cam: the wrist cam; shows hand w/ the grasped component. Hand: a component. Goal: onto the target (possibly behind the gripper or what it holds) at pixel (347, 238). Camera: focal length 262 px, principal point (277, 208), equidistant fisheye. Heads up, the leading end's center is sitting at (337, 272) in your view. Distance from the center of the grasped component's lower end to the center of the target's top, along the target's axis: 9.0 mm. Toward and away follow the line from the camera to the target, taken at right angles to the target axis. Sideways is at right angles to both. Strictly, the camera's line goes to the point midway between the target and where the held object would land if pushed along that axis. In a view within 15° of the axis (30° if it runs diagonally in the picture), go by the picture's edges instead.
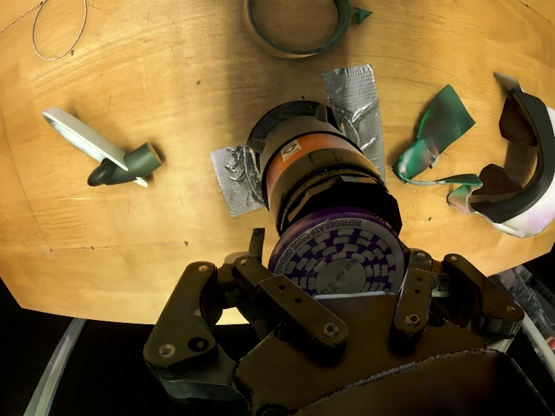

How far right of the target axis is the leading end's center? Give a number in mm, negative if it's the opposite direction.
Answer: -11.1
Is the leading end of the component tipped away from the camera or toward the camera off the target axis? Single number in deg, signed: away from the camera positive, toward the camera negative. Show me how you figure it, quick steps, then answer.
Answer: Leading end at (337, 272)
10 mm back along its center line: (342, 283)
If it were straight, that would be at (342, 287)
The difference has a component of 2.8 px toward the camera
At about 1.45 px/mm, that's 2.8 / 1.45 = 1.9 mm
Its rear end leans asin(1.9 / 10) = 11° that way, so its leading end points away from the camera
Final answer: 11
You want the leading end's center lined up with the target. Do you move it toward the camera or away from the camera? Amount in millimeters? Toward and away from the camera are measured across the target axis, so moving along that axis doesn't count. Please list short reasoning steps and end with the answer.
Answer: Leading end at (337, 272), target at (347, 238)
Gap along the axis ≈ 9.0 mm
Pushed straight on, it lands at (332, 260)
Its miss has a component of 14.6 px away from the camera
Scale that way ≈ 1.51 px/mm
Offset = 14.6 / 1.51 = 9.7 mm
Final answer: Toward, 9.7 mm
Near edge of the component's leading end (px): (309, 213)
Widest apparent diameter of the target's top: 120 px
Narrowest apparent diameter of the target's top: 94 px
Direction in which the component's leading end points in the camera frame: [-0.02, -0.29, 0.96]
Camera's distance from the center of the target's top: 12.8 cm
